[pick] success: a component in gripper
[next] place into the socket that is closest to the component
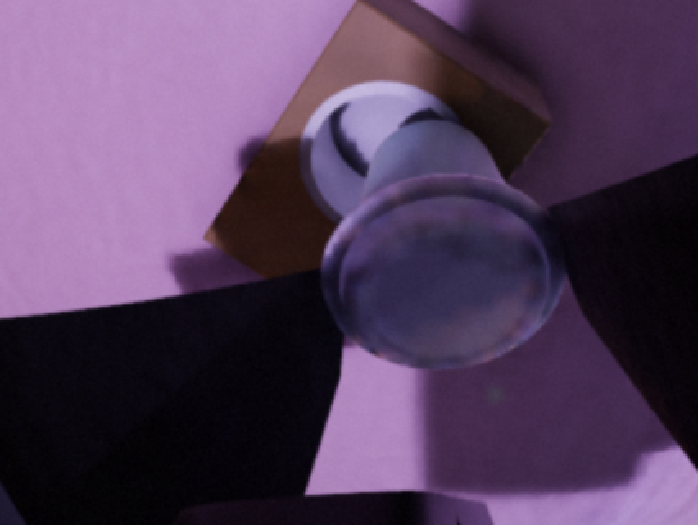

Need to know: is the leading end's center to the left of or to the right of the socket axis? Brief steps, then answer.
Leading end at (430, 172), socket at (386, 165)
Gap along the axis ≈ 1.5 mm
Pushed straight in, it lands at (430, 169)
Its miss has a component of 44.7 px to the right
Scale that way ≈ 4.93 px/mm
Offset = 44.7 / 4.93 = 9.1 mm
Answer: right

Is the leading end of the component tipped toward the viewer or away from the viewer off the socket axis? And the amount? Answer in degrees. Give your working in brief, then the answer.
Leading end at (430, 172)
30 mm back along its center line: (441, 258)
If it were straight, that would be at (421, 249)
The difference has a component of 6.5 px away from the viewer
At about 5.13 px/mm, that's 6.5 / 5.13 = 1.3 mm
Its back end leans asin(1.3 / 30) = 2° that way, so its leading end points toward the viewer
Answer: 2° toward

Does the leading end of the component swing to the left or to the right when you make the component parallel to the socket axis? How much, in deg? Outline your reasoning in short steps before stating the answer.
Leading end at (430, 172)
30 mm back along its center line: (441, 258)
If it were straight, that would be at (421, 249)
The difference has a component of 21.6 px to the right
At about 6.15 px/mm, that's 21.6 / 6.15 = 3.5 mm
Its back end leans asin(3.5 / 30) = 7° that way, so its leading end points to the left
Answer: 7° right
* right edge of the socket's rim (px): (461, 178)
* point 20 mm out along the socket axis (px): (374, 211)
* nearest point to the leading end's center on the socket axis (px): (385, 168)
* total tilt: 7°
